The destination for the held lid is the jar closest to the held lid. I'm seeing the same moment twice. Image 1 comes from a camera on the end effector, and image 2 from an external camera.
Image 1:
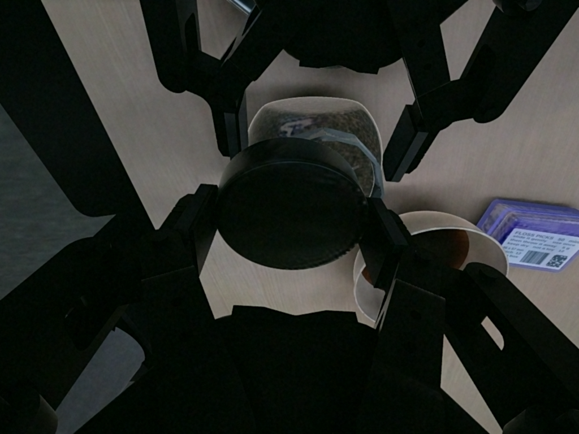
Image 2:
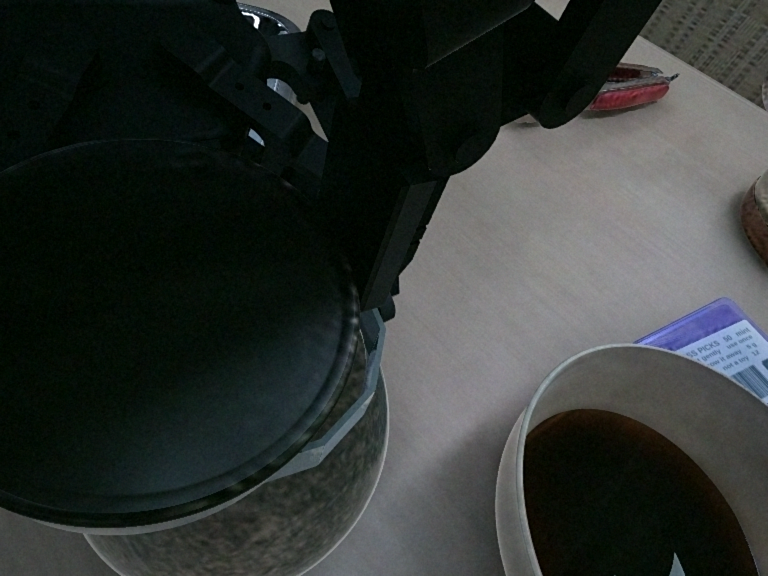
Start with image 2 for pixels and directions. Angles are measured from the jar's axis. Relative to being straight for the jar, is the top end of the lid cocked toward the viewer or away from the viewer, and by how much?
Toward the viewer, 9°

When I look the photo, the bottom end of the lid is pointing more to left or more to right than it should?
left

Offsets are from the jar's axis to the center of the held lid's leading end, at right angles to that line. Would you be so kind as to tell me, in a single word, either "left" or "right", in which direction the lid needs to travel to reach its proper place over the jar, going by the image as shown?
right

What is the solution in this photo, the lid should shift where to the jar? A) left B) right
B

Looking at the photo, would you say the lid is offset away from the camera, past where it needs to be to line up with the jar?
No

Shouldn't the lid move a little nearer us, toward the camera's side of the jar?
No
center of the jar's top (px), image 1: (323, 195)
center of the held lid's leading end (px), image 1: (289, 201)
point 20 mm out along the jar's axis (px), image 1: (327, 217)
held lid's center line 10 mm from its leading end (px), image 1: (288, 215)
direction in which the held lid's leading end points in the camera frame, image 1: [0.02, -0.68, 0.73]
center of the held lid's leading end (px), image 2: (161, 335)
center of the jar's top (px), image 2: (250, 325)
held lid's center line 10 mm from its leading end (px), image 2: (156, 313)
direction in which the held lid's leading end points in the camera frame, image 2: [-0.32, 0.45, 0.84]
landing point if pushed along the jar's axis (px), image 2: (167, 354)
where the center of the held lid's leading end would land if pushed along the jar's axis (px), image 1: (289, 193)

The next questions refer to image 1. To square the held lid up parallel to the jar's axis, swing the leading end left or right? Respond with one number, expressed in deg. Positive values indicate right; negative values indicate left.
-1
